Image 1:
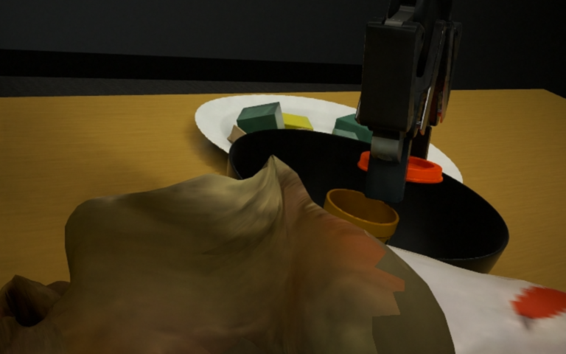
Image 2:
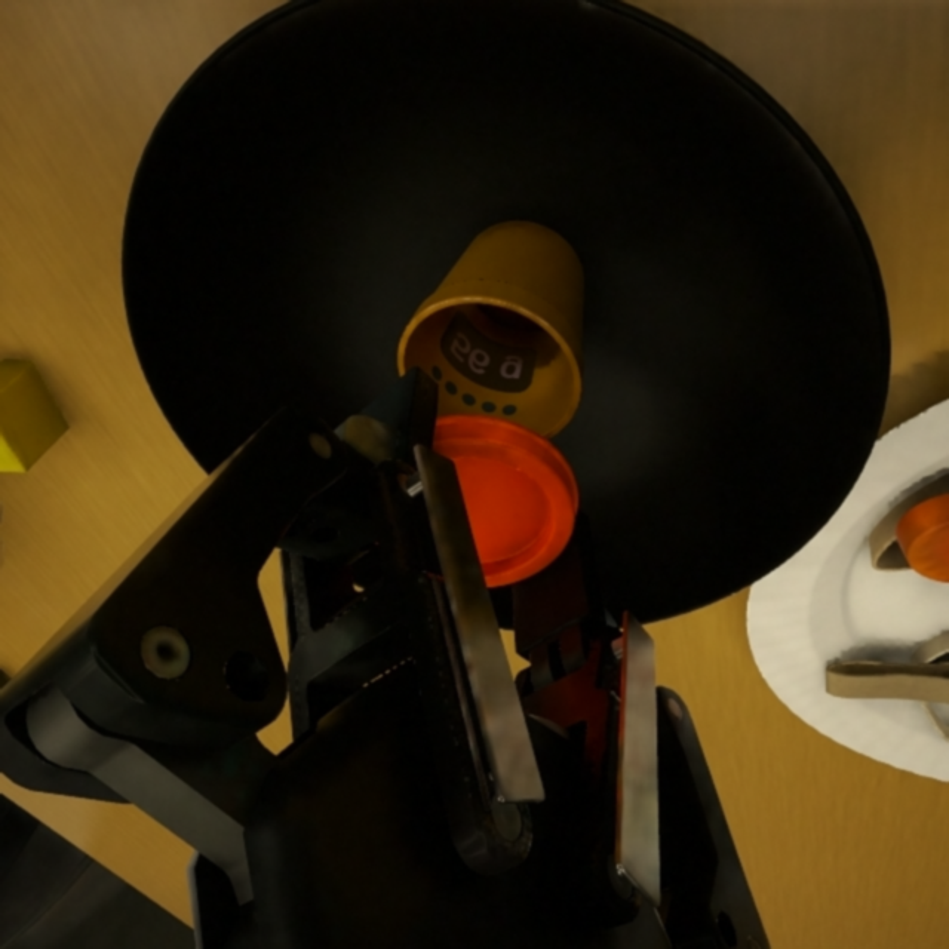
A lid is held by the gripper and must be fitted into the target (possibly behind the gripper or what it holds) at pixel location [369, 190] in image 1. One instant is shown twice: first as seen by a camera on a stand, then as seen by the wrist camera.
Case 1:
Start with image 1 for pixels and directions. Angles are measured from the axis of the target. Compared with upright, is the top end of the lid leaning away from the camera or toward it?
away

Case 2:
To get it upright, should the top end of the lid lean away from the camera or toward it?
toward

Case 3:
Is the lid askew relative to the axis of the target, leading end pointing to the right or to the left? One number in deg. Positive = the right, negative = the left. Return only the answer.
6

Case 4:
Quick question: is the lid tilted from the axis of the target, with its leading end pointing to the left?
no

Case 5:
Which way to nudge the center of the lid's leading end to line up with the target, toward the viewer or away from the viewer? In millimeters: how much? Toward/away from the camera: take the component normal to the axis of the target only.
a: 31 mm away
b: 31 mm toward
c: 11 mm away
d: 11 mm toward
d

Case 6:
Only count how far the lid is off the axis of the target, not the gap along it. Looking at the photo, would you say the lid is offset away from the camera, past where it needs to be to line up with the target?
Yes
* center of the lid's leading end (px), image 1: [400, 173]
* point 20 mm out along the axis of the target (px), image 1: [378, 159]
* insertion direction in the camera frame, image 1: [-0.25, 0.90, 0.35]
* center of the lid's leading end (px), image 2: [469, 499]
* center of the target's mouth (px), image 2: [477, 407]
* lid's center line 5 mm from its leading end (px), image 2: [469, 514]
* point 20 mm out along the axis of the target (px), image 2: [458, 463]
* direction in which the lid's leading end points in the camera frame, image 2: [0.01, -0.69, 0.73]
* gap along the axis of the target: 12 mm
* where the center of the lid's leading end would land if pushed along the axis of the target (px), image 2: [479, 466]
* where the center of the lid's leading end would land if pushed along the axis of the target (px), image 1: [394, 191]

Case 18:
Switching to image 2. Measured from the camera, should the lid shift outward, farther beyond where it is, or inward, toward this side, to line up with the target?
Inward

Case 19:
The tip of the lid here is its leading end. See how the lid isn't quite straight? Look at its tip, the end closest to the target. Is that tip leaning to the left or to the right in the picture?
Left

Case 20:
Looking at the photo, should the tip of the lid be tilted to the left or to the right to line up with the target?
To the right.
